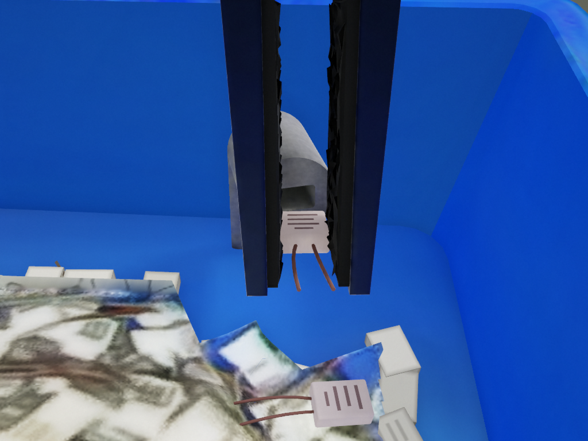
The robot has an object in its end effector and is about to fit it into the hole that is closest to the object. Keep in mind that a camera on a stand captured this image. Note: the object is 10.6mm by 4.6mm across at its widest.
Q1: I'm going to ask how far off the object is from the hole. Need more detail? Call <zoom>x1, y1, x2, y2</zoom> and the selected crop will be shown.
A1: <zoom>230, 100, 500, 370</zoom>
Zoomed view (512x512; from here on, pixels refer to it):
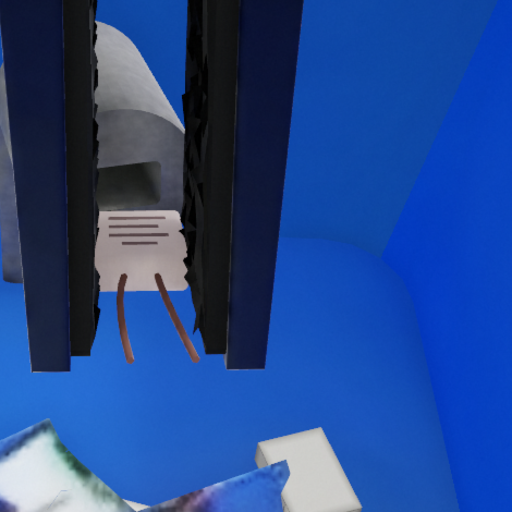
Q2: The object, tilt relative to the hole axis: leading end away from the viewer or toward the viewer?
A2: Away
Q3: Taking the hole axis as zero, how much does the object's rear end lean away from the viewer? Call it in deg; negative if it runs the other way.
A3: -17
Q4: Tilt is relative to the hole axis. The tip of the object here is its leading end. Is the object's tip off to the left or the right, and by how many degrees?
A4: The right, 6°
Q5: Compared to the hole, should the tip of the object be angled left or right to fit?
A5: Left.
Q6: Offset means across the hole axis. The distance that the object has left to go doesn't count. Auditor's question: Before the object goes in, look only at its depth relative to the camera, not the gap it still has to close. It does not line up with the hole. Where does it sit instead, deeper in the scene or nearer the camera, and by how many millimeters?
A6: Nearer the camera, 1.6 mm
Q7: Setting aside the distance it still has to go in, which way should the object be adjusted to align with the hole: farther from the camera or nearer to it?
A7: Farther
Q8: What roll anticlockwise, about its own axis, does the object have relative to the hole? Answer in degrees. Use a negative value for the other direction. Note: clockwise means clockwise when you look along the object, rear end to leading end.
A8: -2
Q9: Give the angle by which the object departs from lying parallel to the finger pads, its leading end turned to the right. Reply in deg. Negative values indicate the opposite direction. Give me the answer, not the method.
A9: 0
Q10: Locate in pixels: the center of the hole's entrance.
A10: [114, 188]
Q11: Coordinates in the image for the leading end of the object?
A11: [135, 226]
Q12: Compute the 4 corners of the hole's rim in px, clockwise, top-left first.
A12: [65, 172], [161, 160], [160, 203], [67, 216]
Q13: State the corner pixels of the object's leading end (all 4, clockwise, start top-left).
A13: [92, 209], [179, 208], [178, 243], [92, 244]
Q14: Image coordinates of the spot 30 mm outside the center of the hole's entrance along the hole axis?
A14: [176, 329]
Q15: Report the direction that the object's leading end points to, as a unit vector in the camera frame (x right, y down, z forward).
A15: [-0.02, -0.35, 0.93]
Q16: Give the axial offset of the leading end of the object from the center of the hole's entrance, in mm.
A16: 11.9 mm
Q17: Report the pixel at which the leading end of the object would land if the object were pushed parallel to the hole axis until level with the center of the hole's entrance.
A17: [113, 177]
